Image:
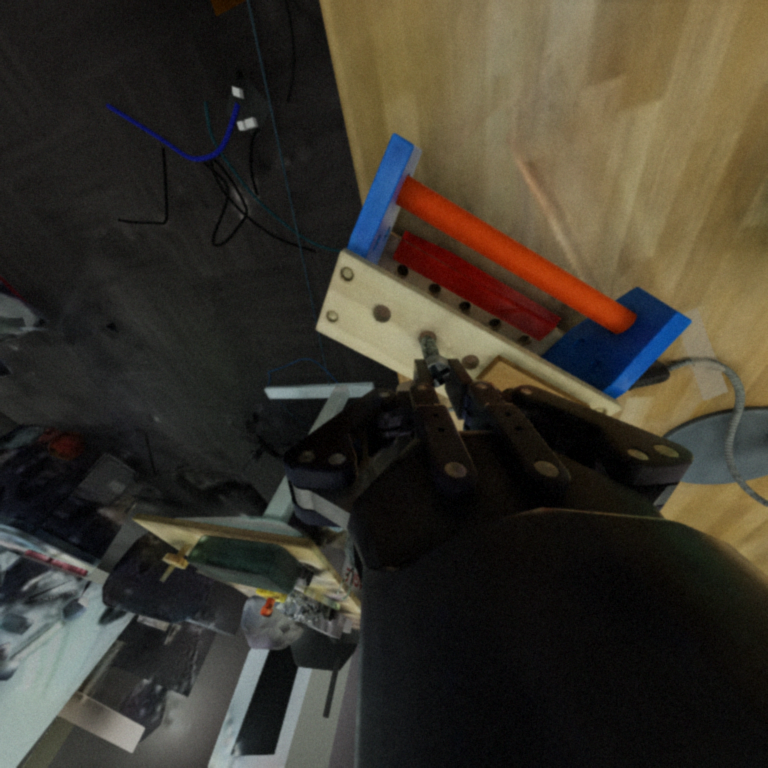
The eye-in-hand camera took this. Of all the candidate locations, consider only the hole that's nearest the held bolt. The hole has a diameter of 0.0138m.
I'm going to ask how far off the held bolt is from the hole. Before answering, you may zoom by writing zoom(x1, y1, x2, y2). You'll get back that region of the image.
zoom(380, 290, 480, 390)
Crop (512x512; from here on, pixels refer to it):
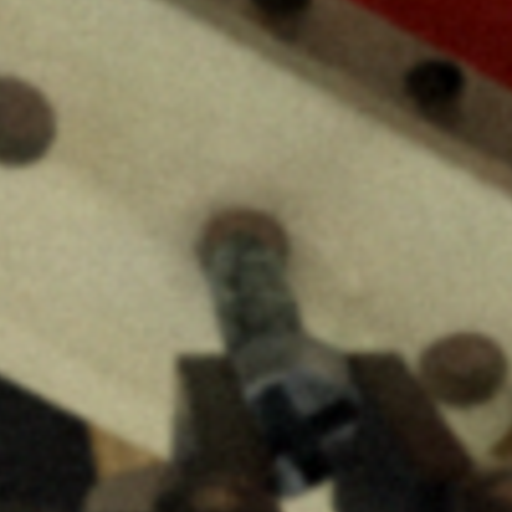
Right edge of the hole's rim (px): x=289, y=257

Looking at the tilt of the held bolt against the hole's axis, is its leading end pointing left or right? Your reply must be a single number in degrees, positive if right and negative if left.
-12

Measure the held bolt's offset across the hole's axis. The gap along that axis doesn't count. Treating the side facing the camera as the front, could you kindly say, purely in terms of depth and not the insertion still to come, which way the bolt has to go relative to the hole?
Toward the back
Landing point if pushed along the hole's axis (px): x=240, y=236
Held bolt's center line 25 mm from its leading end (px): x=261, y=331

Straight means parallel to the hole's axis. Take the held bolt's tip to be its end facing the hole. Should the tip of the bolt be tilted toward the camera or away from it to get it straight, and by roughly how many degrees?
Toward the camera, 5°

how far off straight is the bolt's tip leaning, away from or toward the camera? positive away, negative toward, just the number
+5°
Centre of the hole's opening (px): x=243, y=250
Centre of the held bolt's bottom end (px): x=237, y=251
